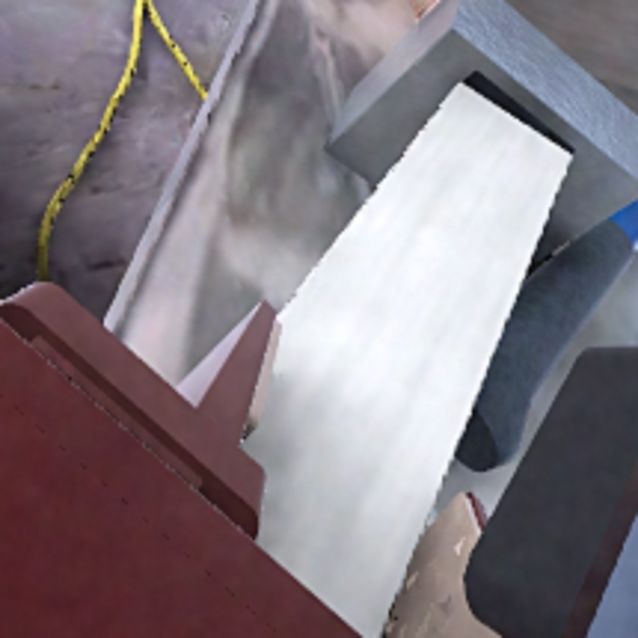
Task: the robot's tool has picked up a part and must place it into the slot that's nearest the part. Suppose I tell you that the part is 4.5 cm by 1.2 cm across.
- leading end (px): [508, 129]
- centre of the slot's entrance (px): [513, 122]
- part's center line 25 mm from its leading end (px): [483, 171]
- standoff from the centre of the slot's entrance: 9.5 mm
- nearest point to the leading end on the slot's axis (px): [510, 139]
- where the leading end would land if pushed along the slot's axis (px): [510, 112]
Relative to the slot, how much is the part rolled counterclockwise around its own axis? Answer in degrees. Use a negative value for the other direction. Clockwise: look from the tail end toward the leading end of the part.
15
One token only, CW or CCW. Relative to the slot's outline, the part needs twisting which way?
CW
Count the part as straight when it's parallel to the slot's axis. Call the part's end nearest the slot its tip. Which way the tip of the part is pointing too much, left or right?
It points too much to the right.
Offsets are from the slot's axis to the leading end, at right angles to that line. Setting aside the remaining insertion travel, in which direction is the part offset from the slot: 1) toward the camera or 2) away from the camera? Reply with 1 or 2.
1
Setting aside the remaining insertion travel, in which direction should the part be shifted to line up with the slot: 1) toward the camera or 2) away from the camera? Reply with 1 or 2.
2
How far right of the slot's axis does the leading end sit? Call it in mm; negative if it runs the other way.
-1.4
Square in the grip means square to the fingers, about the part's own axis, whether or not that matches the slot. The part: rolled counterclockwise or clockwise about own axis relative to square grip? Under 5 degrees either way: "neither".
counterclockwise
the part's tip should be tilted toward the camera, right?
yes
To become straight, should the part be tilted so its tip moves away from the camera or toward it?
It should be tilted so its tip moves toward the camera.
